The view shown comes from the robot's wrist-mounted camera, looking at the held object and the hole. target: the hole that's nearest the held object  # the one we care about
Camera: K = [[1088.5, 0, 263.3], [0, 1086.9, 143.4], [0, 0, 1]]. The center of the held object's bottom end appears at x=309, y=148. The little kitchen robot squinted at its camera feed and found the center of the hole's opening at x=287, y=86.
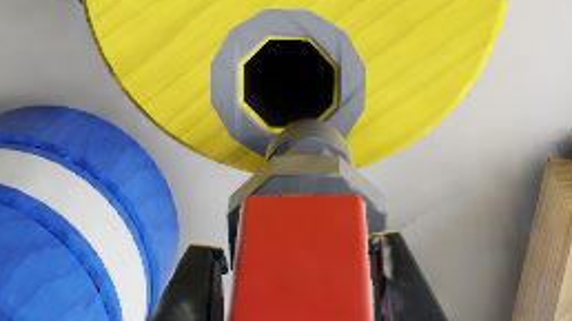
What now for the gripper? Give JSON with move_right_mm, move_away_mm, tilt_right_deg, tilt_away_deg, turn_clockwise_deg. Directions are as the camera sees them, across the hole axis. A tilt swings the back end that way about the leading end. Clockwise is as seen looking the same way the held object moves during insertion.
{"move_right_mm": -5.8, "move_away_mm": -6.2, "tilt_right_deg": -8, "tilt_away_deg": -9, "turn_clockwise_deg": 0}
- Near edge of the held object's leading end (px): x=321, y=116
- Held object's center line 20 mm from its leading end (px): x=307, y=225
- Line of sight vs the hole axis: 15 degrees
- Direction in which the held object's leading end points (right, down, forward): [0.05, -0.48, 0.88]
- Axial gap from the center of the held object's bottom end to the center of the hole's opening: 4 mm
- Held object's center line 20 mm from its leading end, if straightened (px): x=295, y=196
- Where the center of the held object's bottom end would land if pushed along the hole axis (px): x=311, y=139
